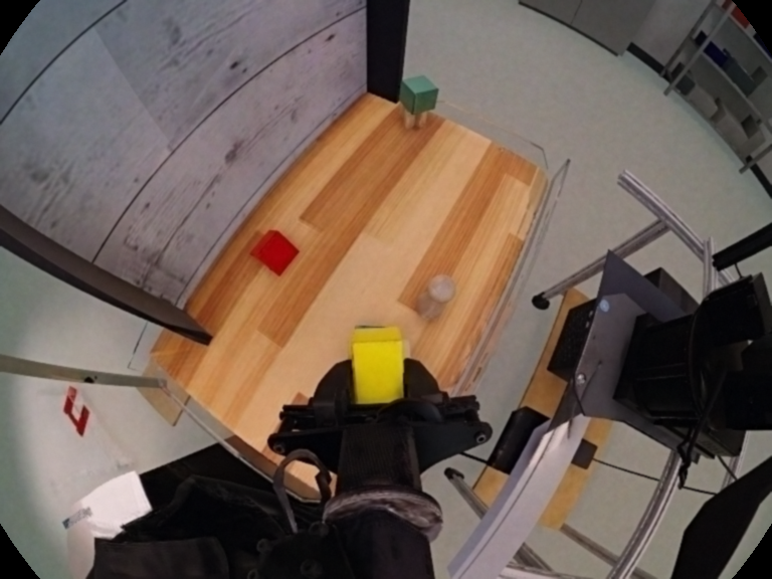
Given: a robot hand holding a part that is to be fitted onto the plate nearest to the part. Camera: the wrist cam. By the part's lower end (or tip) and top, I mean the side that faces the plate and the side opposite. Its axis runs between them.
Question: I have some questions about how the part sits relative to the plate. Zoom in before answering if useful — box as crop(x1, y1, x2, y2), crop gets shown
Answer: crop(300, 280, 440, 420)
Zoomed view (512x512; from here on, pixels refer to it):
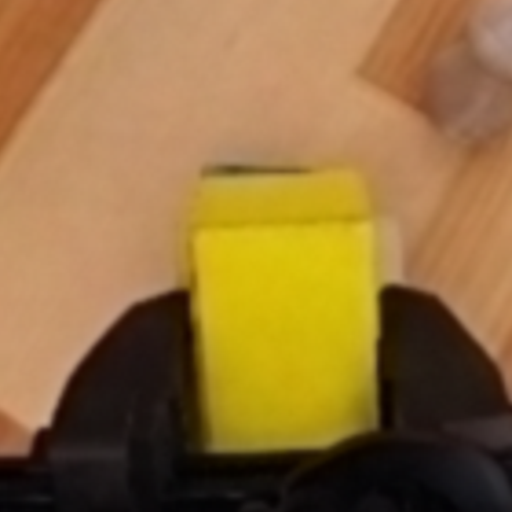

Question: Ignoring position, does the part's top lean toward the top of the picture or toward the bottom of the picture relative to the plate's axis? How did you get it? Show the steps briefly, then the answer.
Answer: Lower end at (290, 338)
20 mm back along its center line: (290, 385)
If it were straight, that would be at (292, 335)
The difference has a component of 50.1 px toward the bottom of the picture
At about 6.24 px/mm, that's 50.1 / 6.24 = 8.0 mm
Its top leans asin(8.0 / 20) = 24° that way, so its lower end points toward the top of the picture
So: down

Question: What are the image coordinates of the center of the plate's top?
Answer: (293, 337)

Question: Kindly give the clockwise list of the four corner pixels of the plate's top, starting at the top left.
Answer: (173, 221), (401, 211), (415, 451), (182, 462)

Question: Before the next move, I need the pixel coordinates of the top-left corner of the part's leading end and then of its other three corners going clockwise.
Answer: (197, 176), (362, 167), (375, 481), (224, 489)

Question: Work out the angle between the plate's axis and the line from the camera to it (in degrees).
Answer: 1

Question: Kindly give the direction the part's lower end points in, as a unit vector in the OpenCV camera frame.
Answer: [-0.02, -0.13, 0.99]

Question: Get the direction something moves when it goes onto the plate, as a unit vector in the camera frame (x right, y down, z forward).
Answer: [-0.04, 0.28, 0.96]

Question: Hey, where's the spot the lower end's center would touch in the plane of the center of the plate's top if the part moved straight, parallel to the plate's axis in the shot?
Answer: (289, 339)
